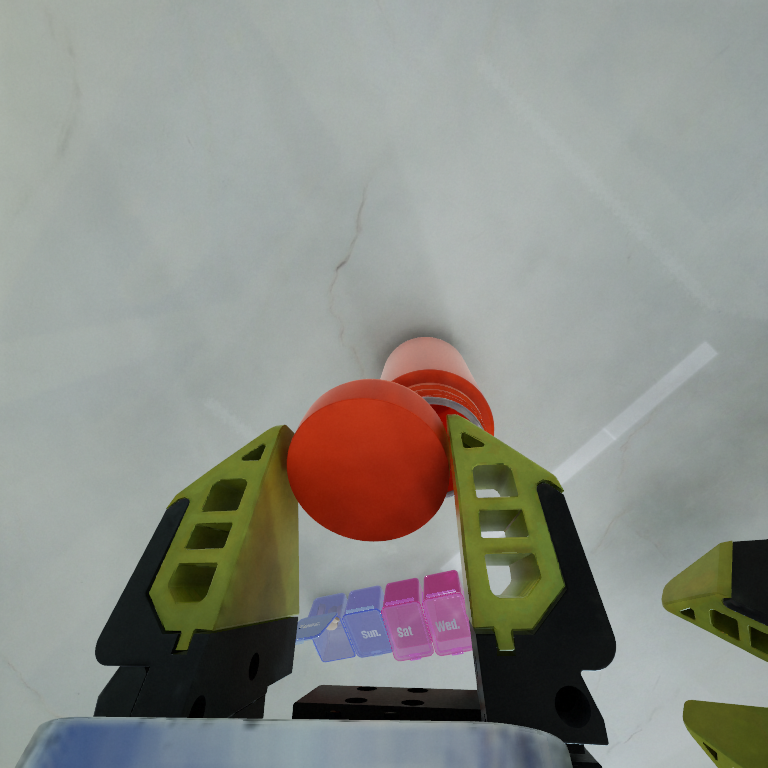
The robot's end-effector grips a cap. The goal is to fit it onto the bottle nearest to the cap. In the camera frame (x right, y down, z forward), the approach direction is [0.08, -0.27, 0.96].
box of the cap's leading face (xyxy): [303, 378, 445, 506]
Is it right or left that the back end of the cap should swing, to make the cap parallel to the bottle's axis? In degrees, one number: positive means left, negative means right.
-1
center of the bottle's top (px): [430, 451]
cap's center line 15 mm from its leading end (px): [367, 469]
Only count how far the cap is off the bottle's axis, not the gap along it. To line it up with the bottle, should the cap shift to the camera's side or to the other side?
the other side
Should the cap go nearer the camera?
No
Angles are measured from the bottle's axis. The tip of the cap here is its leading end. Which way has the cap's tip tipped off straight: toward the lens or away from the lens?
Toward the lens, by 3°.
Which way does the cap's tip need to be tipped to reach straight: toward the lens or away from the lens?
Away from the lens, by 3°.
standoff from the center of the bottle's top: 8 mm
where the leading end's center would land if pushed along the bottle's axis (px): [376, 437]
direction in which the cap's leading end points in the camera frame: [0.10, -0.33, 0.94]
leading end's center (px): [373, 446]
